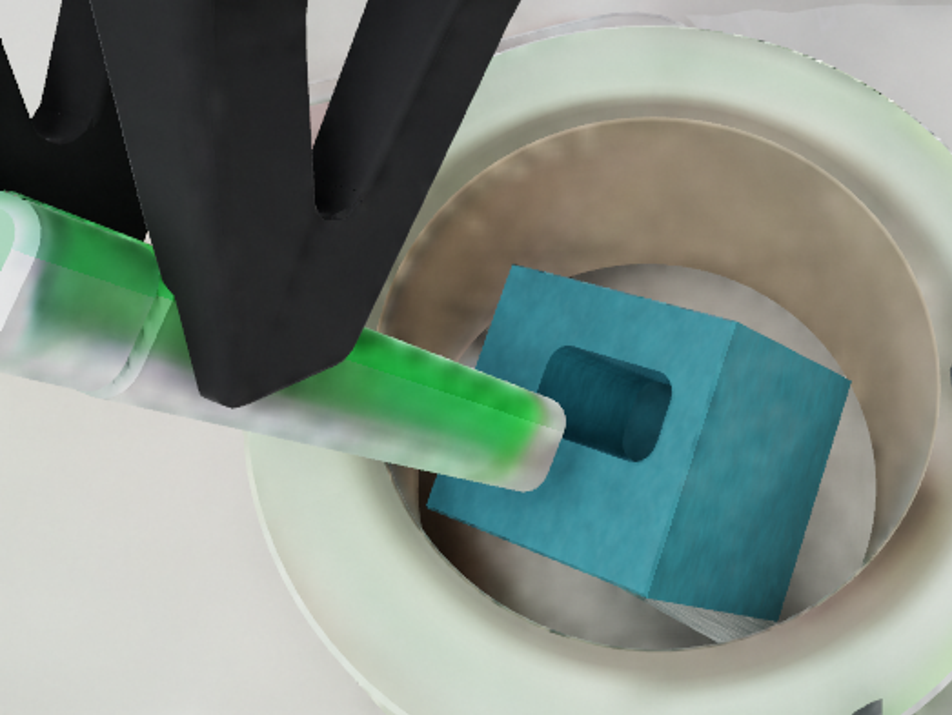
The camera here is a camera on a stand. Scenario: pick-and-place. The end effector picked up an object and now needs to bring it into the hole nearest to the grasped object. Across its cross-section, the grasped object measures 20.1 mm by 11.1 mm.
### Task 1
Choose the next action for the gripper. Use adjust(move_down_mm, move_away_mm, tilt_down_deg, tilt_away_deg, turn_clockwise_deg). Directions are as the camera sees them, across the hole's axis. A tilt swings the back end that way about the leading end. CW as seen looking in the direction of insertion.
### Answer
adjust(-7.1, 0.3, 0, 14, -3)
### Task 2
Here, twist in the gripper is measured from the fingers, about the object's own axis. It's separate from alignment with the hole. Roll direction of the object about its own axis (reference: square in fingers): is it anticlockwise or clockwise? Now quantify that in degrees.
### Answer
clockwise, 2 degrees
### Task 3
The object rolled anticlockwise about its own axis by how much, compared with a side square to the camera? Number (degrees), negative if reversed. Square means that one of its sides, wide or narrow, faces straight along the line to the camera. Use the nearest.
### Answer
-4
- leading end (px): (486, 425)
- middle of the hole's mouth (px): (599, 402)
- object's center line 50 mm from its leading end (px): (238, 348)
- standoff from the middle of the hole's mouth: 20.2 mm
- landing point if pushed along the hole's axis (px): (583, 455)
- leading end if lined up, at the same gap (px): (504, 367)
